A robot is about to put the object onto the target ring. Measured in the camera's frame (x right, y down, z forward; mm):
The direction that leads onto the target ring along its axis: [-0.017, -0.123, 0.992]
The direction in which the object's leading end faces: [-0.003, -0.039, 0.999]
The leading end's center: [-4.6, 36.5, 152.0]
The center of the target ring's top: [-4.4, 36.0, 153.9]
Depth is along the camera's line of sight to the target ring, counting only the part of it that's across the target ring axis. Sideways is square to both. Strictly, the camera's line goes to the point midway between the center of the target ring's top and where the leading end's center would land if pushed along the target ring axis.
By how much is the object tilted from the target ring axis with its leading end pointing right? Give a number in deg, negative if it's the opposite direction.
1

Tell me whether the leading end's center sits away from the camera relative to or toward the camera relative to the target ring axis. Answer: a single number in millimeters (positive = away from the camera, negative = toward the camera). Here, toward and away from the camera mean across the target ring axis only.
0.3

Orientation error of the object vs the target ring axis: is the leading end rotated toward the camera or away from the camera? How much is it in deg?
Away, 5°
